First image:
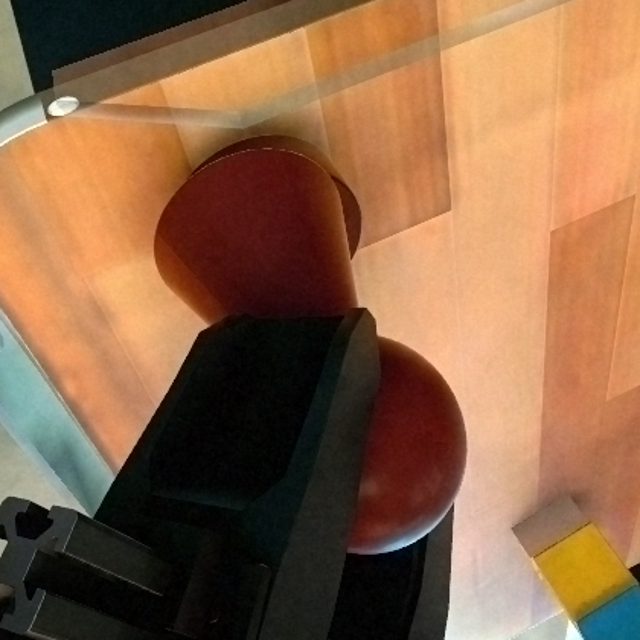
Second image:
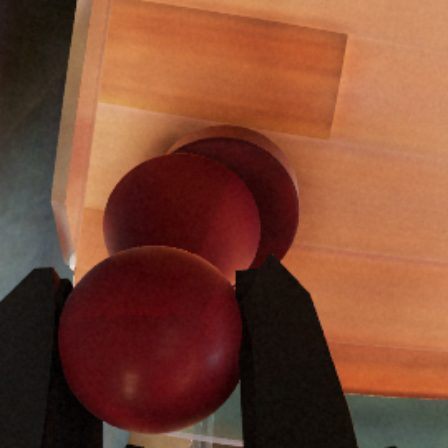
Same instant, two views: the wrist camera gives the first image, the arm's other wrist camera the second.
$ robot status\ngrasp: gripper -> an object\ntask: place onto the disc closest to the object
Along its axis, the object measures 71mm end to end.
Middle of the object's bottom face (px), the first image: [248, 230]
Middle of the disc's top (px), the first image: [277, 251]
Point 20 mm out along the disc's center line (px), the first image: [313, 314]
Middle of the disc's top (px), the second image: [219, 217]
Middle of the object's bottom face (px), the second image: [181, 228]
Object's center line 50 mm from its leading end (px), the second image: [157, 326]
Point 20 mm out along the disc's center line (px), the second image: [219, 246]
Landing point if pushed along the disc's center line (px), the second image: [181, 227]
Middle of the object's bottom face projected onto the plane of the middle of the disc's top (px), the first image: [248, 229]
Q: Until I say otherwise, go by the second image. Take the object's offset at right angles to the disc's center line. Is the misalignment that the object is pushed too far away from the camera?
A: Yes
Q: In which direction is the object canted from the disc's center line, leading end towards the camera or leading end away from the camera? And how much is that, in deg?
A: 0°
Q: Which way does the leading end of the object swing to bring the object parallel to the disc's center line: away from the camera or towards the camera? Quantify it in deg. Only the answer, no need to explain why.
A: 0°
